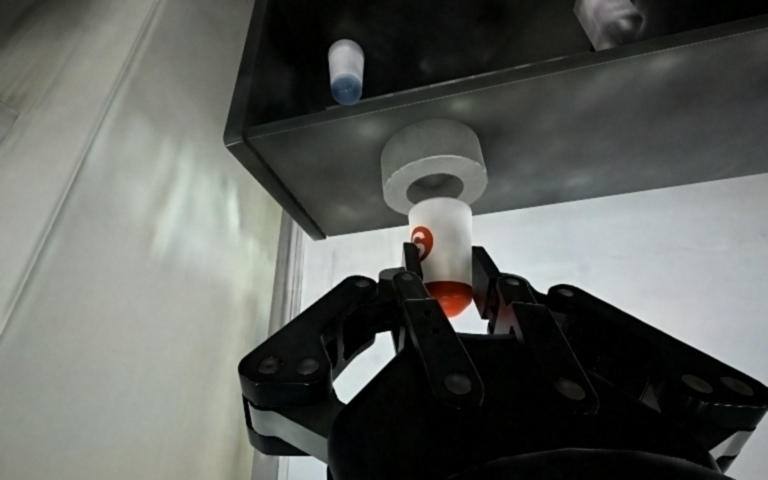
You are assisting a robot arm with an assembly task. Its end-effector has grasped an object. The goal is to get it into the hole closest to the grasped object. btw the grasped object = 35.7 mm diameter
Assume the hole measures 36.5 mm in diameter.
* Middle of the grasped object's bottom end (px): (439, 212)
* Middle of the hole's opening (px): (434, 191)
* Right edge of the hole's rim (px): (463, 186)
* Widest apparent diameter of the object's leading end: 62 px
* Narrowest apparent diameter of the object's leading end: 31 px
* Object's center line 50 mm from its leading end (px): (443, 297)
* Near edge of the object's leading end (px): (436, 195)
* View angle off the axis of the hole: 56°
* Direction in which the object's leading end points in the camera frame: [0.03, -0.90, 0.43]
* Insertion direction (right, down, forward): [-0.05, -0.90, 0.44]
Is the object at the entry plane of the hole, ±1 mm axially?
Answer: No
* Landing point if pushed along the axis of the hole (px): (434, 181)
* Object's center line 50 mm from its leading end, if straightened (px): (452, 297)
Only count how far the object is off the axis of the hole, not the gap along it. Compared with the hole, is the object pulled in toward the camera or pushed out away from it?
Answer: Pulled in
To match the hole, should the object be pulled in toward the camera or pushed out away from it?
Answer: Pushed out
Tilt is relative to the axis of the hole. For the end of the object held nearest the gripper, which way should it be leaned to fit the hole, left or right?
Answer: right
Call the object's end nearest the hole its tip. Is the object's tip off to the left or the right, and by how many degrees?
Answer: The right, 5°
